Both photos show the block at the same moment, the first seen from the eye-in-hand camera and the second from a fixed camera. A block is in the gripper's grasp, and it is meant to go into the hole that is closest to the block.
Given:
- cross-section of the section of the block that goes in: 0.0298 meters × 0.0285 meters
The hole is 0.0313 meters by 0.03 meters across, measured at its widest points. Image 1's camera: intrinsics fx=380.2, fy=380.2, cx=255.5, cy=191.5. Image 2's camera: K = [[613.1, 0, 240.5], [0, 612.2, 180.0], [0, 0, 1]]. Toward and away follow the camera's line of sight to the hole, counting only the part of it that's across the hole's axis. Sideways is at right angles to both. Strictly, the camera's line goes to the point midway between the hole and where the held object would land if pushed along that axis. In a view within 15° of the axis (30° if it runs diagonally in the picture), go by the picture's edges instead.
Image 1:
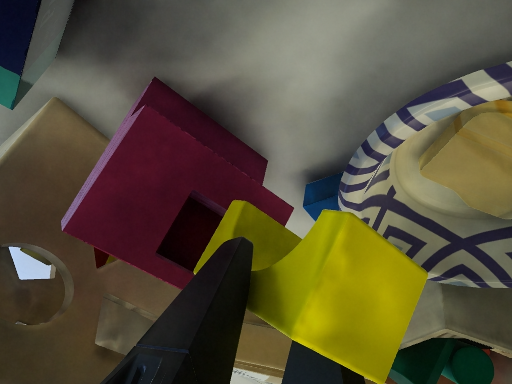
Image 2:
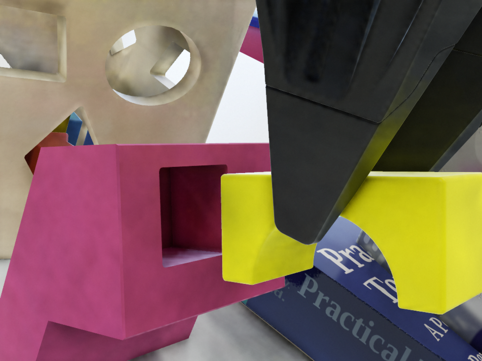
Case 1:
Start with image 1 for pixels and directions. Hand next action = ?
Shift the block 5.2 mm toward the camera. Then push it straight in.
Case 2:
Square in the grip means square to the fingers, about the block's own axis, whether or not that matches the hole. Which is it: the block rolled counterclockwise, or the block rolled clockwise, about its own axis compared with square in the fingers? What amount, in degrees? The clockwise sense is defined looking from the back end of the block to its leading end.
Clockwise, 0.5 degrees
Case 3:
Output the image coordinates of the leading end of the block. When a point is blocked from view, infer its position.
(245, 254)
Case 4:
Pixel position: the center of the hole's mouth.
(205, 239)
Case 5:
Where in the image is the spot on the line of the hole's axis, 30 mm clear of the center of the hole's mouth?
(236, 251)
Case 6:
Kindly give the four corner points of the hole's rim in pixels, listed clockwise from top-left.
(193, 188), (251, 225), (218, 288), (153, 255)
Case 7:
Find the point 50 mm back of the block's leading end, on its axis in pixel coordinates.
(339, 290)
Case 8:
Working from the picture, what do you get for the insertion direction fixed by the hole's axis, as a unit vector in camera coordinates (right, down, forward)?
[-0.46, -0.03, 0.89]
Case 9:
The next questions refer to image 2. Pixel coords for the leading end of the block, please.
(254, 222)
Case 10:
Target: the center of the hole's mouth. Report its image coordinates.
(196, 213)
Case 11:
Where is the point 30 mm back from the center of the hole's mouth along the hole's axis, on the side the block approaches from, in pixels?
(273, 217)
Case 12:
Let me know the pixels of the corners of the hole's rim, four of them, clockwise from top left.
(159, 167), (227, 164), (230, 253), (162, 268)
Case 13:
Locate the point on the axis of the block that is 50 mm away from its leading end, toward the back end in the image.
(425, 236)
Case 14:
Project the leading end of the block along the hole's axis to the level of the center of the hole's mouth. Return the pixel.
(185, 217)
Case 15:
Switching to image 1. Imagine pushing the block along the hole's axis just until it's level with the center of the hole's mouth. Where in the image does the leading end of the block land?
(216, 243)
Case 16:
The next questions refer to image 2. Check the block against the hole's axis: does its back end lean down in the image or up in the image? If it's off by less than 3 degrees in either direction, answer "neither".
neither
